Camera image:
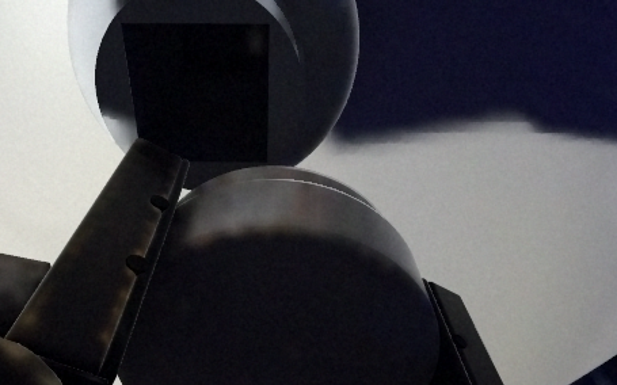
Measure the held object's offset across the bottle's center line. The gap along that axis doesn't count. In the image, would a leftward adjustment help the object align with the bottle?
Yes
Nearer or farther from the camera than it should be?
farther
